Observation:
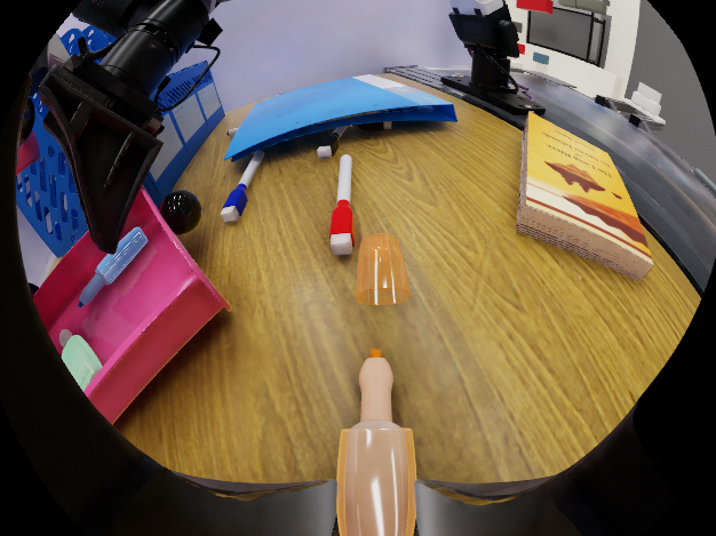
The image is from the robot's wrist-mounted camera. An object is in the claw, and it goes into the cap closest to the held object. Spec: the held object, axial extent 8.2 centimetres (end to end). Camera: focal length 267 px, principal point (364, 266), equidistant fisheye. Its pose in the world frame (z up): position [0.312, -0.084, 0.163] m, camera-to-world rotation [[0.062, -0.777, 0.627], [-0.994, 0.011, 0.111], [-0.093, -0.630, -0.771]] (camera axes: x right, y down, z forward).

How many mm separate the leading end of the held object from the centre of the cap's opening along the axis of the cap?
26 mm
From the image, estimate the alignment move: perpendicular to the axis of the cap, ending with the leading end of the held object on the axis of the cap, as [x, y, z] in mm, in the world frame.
[0.3, -4.1, -2.8]
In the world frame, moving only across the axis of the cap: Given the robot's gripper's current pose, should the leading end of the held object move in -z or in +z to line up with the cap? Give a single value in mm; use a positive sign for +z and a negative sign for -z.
-3
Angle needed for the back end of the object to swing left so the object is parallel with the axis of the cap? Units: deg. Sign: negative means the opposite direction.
-0.9
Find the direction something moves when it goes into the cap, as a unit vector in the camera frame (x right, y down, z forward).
[-0.01, -0.78, 0.63]
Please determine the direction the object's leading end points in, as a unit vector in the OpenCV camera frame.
[0.01, -0.76, 0.66]
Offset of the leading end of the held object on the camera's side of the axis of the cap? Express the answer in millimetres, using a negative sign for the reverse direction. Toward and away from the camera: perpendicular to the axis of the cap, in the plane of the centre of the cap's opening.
3
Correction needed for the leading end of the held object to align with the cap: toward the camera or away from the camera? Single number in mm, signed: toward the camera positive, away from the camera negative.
-3
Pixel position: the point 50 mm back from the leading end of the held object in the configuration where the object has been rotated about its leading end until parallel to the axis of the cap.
(379, 474)
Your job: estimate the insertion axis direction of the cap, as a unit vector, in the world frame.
[1.00, 0.07, 0.00]
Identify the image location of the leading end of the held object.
(375, 348)
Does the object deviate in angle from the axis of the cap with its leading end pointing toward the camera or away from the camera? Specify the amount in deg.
Away, 1.9 deg
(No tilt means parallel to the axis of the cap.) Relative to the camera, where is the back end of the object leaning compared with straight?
Toward the camera
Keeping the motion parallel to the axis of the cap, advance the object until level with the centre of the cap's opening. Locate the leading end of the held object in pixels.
(373, 294)
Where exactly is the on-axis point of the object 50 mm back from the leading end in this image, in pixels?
(376, 474)
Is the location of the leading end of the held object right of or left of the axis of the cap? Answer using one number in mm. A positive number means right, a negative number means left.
-4
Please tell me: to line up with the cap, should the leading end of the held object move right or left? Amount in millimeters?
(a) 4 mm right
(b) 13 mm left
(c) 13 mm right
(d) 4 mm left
a
